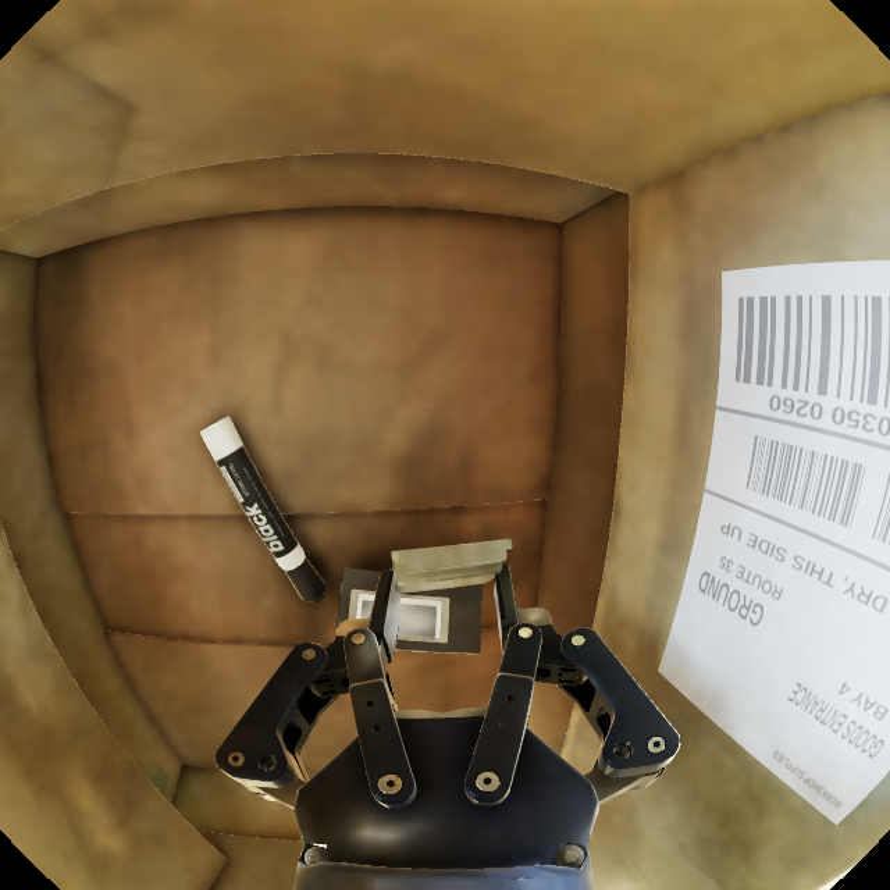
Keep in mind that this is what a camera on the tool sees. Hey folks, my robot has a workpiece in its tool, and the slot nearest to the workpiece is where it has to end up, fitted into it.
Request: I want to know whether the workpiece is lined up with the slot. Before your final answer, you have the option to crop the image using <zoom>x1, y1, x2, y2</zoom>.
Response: <zoom>310, 460, 540, 690</zoom>
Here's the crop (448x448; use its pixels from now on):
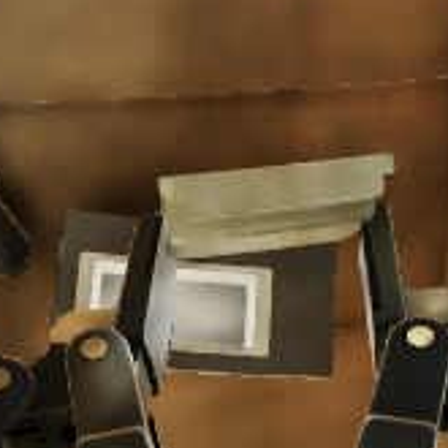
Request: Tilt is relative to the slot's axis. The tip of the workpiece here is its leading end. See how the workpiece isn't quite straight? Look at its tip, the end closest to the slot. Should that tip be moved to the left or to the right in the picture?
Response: Right
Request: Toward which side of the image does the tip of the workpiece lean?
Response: Left
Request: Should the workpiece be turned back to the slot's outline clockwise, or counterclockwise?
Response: clockwise
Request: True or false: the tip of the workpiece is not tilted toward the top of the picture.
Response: False
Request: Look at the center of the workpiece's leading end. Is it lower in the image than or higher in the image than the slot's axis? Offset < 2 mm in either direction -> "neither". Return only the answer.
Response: Higher
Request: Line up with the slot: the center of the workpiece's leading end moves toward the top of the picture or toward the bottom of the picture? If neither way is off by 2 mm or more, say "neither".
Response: Down
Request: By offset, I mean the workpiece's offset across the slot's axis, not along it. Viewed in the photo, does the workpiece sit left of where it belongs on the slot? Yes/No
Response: No
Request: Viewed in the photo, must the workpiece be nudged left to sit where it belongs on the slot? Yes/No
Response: Yes
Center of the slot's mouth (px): (173, 305)
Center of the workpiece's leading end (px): (253, 209)
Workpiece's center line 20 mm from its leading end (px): (268, 213)
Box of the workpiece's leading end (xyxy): [158, 159, 345, 260]
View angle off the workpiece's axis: 9.3 degrees
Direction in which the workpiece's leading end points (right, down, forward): [-0.17, 0.26, 0.95]
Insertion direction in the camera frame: [-0.12, 0.50, 0.86]
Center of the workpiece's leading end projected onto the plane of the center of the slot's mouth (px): (239, 237)
